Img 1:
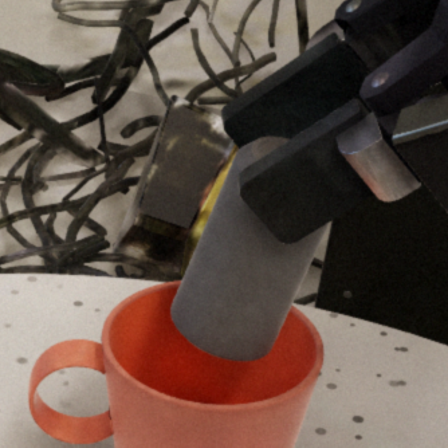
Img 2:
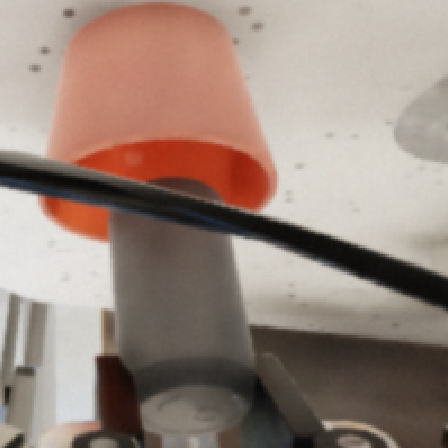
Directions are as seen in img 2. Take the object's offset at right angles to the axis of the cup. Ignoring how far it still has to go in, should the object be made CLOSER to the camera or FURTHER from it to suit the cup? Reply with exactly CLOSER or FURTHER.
FURTHER
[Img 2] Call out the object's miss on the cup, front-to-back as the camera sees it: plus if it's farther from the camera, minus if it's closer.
-0.8 mm
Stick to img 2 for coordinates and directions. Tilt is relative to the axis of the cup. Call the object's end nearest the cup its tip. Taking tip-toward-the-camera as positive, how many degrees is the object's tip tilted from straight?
-15 degrees
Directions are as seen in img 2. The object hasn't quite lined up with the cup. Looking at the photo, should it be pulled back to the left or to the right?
It should be pulled back to the left.
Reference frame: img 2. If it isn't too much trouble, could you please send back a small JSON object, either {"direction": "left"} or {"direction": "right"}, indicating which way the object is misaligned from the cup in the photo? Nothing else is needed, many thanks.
{"direction": "right"}
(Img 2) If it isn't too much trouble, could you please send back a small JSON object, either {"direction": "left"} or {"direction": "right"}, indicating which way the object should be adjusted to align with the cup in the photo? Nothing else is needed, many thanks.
{"direction": "left"}
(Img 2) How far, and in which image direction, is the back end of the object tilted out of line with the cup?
3° to the right
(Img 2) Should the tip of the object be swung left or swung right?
It should be swung right.
